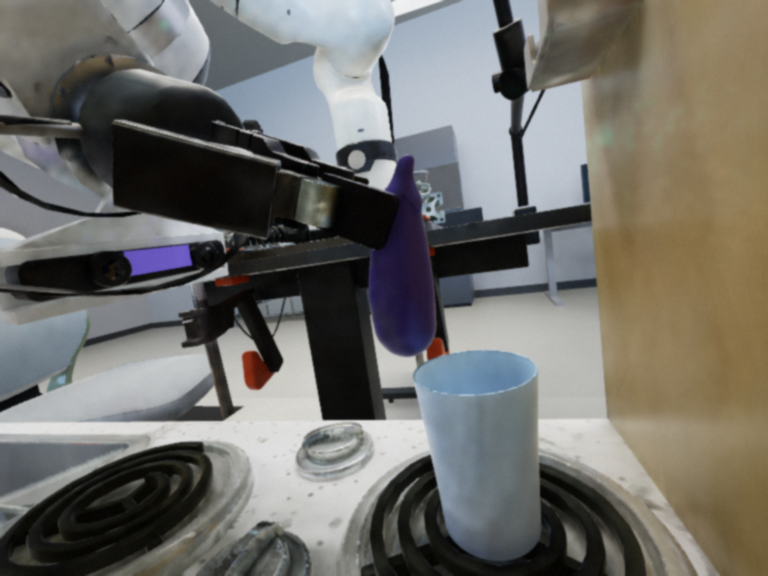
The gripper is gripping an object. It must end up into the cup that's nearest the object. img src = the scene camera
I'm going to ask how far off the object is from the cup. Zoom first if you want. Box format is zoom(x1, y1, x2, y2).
zoom(200, 90, 600, 490)
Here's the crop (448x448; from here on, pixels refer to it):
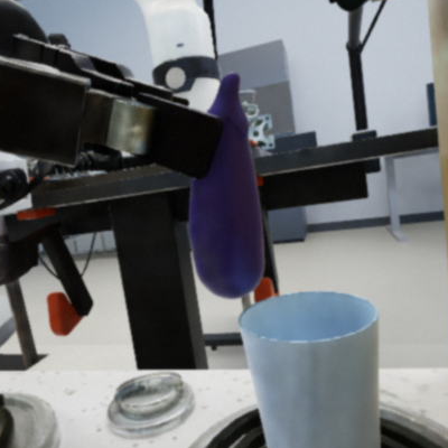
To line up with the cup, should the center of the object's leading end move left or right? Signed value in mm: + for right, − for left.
26.4
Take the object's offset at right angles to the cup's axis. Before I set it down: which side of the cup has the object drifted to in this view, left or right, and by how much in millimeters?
Left, 26.4 millimeters
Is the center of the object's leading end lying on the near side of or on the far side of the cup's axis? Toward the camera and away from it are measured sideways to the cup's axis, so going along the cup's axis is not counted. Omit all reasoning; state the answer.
Far side
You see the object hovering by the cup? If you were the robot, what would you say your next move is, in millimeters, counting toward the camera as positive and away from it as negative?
+23.0 mm
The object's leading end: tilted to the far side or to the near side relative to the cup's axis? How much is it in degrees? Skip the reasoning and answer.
Far side, 1 deg
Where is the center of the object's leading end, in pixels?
[233, 297]
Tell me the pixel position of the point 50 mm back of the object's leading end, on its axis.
[226, 178]
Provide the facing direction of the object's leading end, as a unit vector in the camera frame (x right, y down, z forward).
[0.07, 0.99, 0.13]
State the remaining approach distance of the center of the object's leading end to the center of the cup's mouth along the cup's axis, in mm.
1.1 mm
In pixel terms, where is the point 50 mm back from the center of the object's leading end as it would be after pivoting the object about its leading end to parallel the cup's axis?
[216, 179]
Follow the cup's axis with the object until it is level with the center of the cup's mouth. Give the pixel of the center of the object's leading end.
[234, 299]
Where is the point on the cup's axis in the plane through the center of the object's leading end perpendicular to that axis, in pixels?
[304, 309]
